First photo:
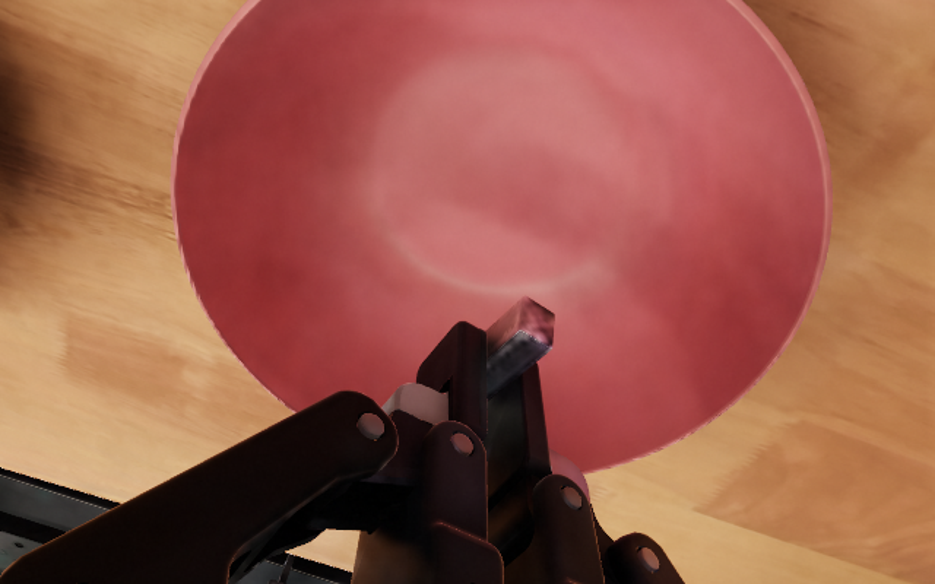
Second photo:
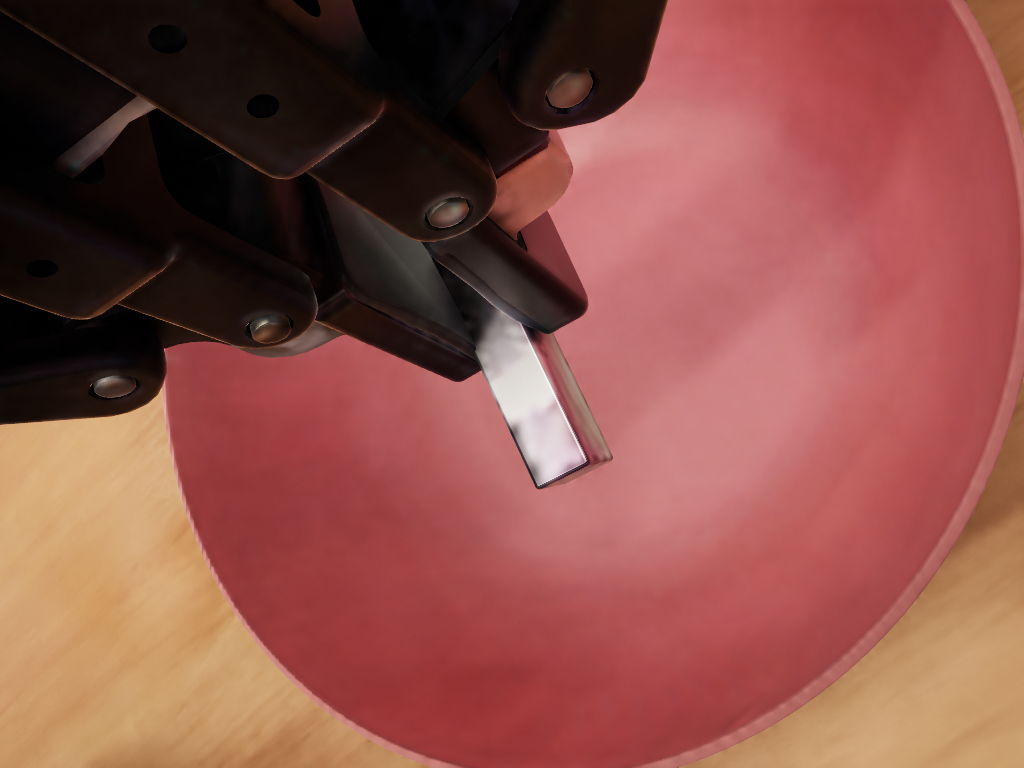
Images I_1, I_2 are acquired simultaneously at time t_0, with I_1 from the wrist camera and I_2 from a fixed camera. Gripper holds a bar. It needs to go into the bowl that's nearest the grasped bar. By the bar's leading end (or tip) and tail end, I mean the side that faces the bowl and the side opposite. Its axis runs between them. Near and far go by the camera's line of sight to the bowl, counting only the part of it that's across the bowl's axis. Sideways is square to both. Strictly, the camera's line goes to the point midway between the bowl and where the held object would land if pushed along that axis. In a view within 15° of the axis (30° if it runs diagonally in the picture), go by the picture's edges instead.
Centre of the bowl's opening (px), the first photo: [484, 277]
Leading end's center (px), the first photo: [473, 362]
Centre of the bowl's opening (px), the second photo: [496, 284]
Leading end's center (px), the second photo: [511, 307]
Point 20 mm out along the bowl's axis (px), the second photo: [435, 256]
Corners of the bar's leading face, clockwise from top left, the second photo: [415, 169], [460, 138], [615, 459], [564, 485]
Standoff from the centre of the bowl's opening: 17.3 mm
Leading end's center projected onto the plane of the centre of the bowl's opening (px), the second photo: [558, 327]
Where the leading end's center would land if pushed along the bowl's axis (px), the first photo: [478, 321]

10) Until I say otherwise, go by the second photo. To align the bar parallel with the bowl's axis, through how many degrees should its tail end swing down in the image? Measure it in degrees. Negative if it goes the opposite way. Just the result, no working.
-4.6

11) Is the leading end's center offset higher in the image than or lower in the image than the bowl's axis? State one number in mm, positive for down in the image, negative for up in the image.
2.5

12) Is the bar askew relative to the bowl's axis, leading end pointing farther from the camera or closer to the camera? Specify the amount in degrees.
Farther, 7.0 deg

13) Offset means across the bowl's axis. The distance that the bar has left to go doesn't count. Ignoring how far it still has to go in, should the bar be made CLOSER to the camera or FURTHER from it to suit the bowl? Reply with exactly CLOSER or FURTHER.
FURTHER

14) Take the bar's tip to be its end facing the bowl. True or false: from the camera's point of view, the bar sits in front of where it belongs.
True
